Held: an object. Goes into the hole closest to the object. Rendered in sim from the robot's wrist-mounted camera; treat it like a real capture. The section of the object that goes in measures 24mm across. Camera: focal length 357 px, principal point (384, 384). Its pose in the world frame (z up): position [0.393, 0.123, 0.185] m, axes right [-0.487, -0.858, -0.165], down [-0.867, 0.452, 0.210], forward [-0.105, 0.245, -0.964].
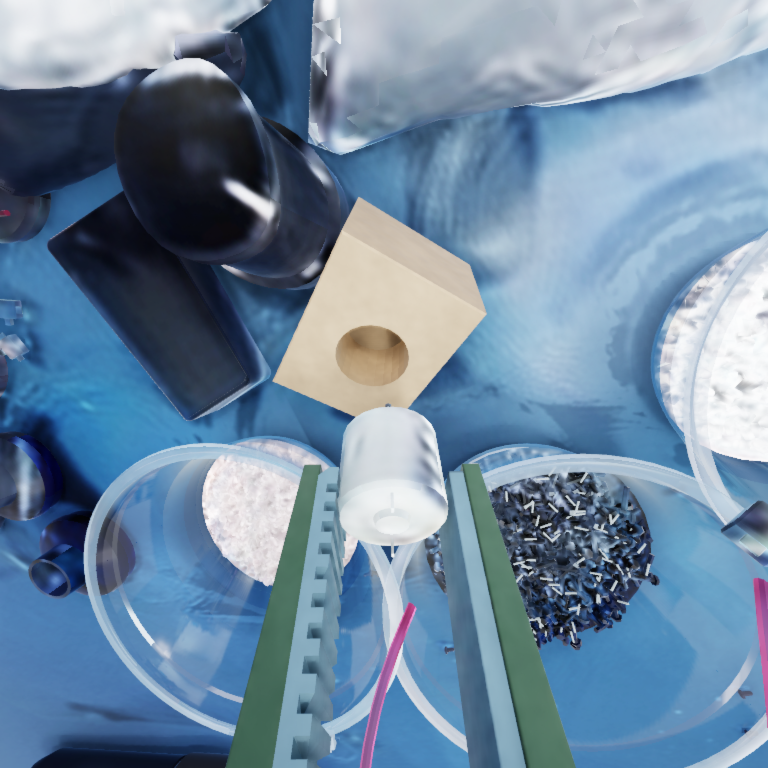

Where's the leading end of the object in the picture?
(388, 405)
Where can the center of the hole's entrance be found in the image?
(372, 357)
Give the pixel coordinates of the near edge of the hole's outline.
(374, 325)
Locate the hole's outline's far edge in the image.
(369, 386)
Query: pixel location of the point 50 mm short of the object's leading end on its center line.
(394, 590)
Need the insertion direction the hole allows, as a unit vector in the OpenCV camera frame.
[0.06, -0.63, 0.78]
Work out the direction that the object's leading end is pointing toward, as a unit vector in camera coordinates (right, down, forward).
[-0.01, -0.61, 0.79]
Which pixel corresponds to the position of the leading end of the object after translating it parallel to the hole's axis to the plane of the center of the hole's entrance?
(391, 357)
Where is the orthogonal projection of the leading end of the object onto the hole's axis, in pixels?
(365, 405)
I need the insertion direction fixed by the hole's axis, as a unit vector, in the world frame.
[0.43, -0.14, -0.89]
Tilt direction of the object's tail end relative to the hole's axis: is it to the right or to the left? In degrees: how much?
Right, 4°
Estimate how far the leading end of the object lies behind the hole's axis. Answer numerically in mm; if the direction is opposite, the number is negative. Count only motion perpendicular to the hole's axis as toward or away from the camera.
-1
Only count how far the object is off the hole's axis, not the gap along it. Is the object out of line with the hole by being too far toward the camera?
Yes
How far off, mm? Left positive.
-7 mm
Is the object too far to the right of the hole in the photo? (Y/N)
Y
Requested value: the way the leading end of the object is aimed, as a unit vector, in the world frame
[0.45, -0.07, -0.89]
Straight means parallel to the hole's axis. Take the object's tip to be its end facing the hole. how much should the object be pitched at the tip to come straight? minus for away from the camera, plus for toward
+2°
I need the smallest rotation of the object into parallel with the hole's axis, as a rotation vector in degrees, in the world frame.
[-4, 1, -2]
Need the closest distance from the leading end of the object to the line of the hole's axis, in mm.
7 mm
